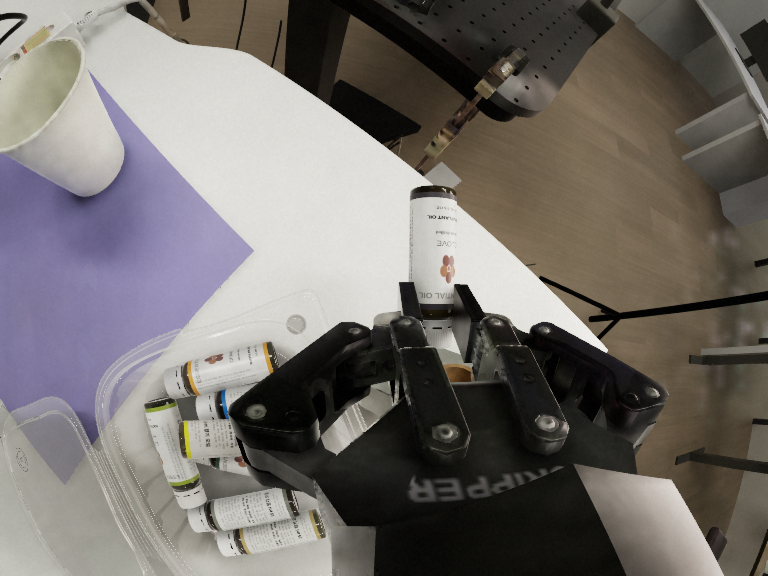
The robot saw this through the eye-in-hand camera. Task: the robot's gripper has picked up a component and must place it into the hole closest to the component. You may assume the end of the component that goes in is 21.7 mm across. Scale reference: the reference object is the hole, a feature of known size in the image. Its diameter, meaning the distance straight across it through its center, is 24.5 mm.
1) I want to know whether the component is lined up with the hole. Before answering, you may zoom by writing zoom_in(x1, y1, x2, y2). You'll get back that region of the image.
zoom_in(230, 150, 540, 460)
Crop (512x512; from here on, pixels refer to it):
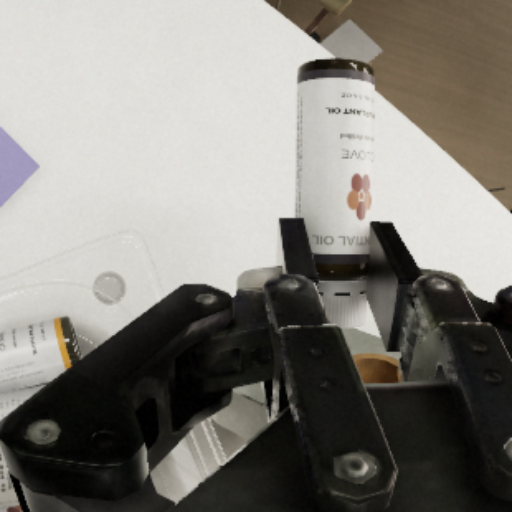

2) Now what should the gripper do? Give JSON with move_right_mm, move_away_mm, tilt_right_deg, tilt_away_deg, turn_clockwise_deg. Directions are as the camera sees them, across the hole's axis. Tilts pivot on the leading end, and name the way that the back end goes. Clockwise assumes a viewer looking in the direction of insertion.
{"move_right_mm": 14.6, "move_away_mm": 5.7, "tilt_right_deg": 2, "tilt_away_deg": -25, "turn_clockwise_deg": 0}

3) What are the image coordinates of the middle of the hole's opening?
x=371, y=381

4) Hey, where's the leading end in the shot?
x=330, y=323

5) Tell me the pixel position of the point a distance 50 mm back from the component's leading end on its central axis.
x=334, y=157

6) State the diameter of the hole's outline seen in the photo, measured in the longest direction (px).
72 px

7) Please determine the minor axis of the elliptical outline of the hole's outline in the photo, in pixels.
47 px

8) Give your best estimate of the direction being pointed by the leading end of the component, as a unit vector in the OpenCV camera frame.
[-0.02, 1.00, 0.03]

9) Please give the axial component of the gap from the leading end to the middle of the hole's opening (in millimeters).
27 mm

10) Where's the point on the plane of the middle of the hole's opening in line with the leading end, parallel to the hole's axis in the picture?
x=327, y=389
